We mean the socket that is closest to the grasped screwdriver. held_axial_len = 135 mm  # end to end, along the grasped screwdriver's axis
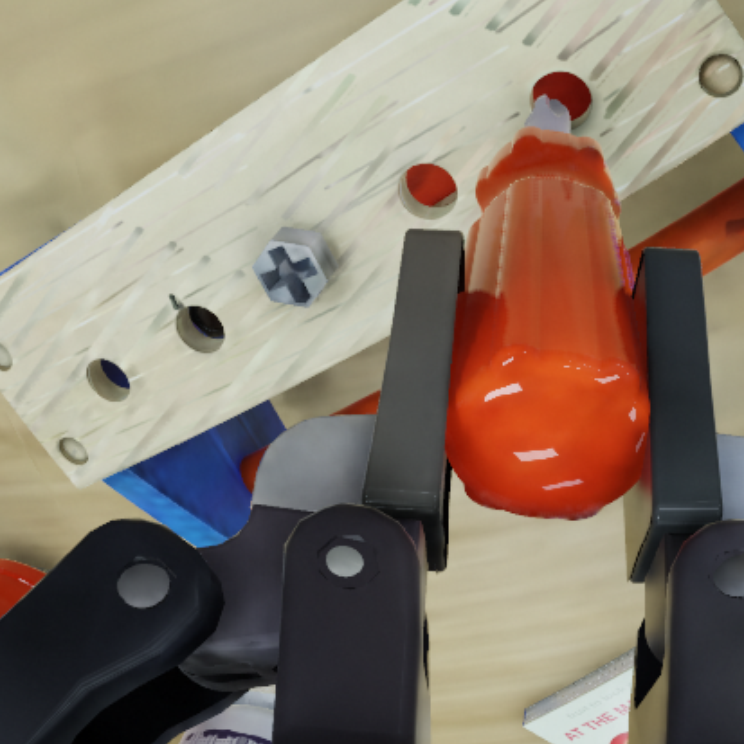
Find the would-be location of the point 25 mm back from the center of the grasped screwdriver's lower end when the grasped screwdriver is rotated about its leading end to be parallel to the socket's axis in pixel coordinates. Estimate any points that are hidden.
[539, 132]

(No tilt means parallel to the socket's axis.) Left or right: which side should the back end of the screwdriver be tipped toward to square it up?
Left

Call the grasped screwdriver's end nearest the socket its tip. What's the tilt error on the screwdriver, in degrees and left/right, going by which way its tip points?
4° left

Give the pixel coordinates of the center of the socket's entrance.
[560, 101]

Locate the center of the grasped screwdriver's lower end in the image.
[547, 104]

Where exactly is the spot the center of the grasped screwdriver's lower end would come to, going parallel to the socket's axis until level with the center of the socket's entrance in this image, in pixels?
[547, 102]

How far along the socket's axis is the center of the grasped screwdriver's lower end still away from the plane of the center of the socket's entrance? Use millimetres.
Unclear from nearly end-on: probably 0 to 21 mm. A look from the side would help.

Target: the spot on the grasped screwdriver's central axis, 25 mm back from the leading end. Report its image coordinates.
[547, 137]

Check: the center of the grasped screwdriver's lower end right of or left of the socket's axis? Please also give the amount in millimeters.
3.1 mm left

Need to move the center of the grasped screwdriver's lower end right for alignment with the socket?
Yes

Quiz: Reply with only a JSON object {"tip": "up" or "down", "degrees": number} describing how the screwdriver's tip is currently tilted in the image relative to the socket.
{"tip": "up", "degrees": 3}

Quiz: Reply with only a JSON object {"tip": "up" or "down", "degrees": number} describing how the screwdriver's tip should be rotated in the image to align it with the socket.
{"tip": "down", "degrees": 3}
